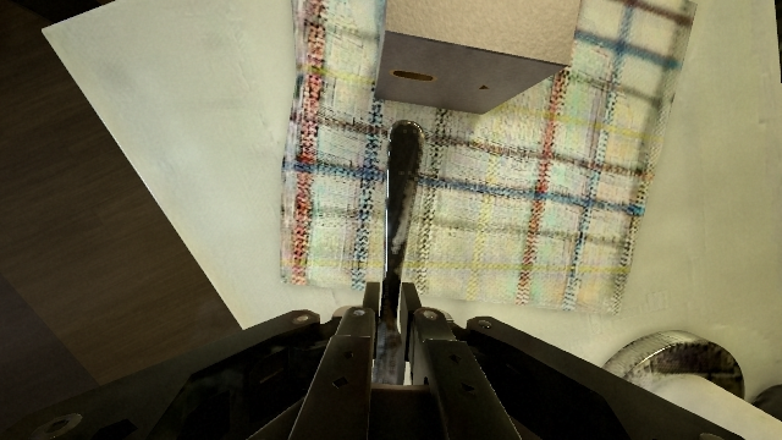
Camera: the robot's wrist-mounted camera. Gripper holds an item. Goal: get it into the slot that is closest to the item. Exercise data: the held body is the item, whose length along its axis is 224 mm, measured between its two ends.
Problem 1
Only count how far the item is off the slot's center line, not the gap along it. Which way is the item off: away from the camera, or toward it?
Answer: toward

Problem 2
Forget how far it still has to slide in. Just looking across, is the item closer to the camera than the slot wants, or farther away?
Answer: closer
